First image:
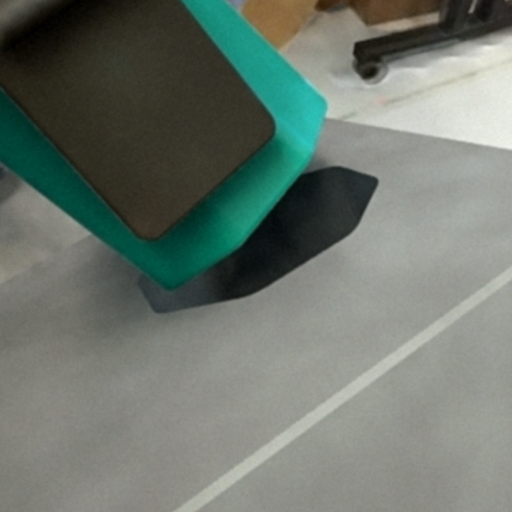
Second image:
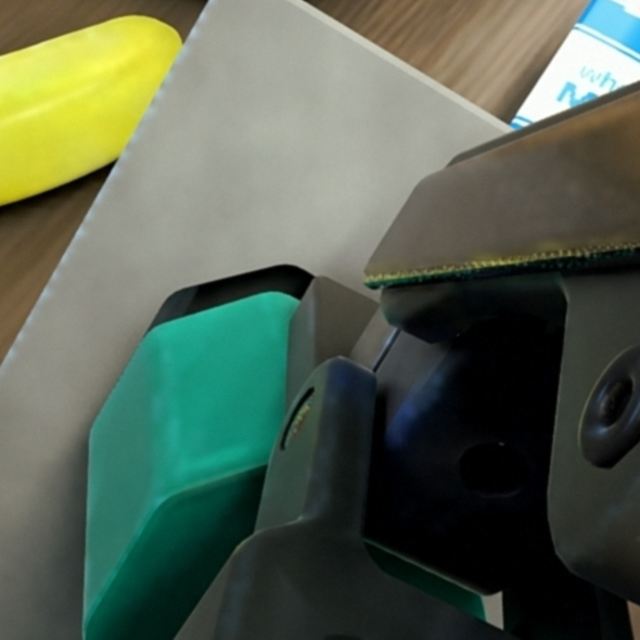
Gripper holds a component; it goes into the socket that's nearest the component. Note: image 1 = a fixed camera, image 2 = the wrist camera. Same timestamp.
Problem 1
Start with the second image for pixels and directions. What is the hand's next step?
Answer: Tilt the component's tail end 16° to the left and 14° toward the top of the picture, pivoting on its leading end. Then guide it straight in.
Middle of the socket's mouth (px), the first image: (257, 230)
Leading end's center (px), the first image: (240, 189)
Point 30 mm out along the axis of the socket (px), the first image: (172, 61)
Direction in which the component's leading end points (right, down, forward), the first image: [0.68, 0.65, 0.33]
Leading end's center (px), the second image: (252, 440)
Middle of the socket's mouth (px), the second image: (267, 426)
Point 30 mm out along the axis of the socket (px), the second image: (219, 495)
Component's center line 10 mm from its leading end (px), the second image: (261, 481)
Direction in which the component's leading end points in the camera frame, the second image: [-0.22, -0.34, 0.92]
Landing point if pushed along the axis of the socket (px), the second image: (262, 425)
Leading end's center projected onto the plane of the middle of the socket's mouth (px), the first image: (259, 228)
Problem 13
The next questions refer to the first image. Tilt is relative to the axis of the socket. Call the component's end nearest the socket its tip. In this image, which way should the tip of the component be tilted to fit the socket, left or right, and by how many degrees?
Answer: Left, 22 degrees
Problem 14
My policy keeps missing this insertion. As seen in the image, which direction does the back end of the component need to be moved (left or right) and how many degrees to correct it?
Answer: Right, 22 degrees
